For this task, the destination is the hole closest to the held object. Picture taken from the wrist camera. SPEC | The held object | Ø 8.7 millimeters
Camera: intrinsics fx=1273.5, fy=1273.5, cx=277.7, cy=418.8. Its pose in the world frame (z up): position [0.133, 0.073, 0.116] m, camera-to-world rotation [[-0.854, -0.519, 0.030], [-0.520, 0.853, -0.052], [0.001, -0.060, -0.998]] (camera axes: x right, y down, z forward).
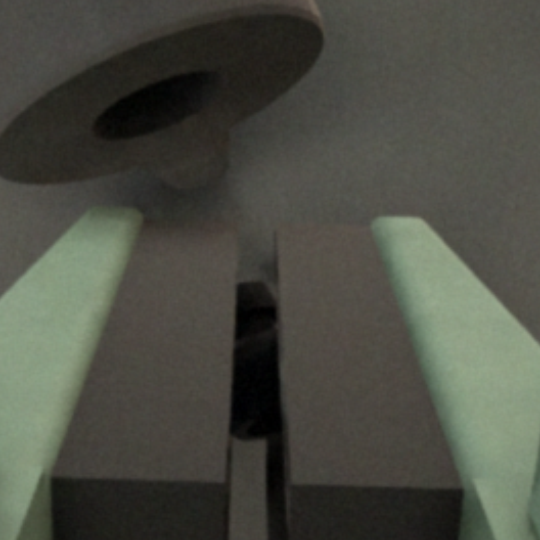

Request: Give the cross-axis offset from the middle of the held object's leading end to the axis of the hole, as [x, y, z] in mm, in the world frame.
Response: [0.1, 0.1, -1.6]
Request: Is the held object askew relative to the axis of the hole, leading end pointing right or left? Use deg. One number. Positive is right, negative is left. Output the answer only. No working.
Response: 3
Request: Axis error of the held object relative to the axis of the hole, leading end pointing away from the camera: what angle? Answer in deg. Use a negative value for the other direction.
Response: 13
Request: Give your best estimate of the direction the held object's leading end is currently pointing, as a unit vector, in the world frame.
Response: [0.74, -0.63, -0.23]
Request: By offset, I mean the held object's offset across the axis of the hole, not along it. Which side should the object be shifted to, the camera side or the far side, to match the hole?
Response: The far side, 1.6 mm.
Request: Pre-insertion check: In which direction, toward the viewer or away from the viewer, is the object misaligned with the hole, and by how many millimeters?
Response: Toward the viewer, 1.6 mm
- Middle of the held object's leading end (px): (236, 291)
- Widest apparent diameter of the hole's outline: 146 px
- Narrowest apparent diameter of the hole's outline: 46 px
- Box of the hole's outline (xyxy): [91, 70, 228, 140]
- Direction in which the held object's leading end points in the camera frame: [-0.31, -0.91, 0.28]
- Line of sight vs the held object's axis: 68 deg
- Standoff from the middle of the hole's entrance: 16.7 mm
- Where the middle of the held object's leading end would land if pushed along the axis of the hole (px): (159, 100)
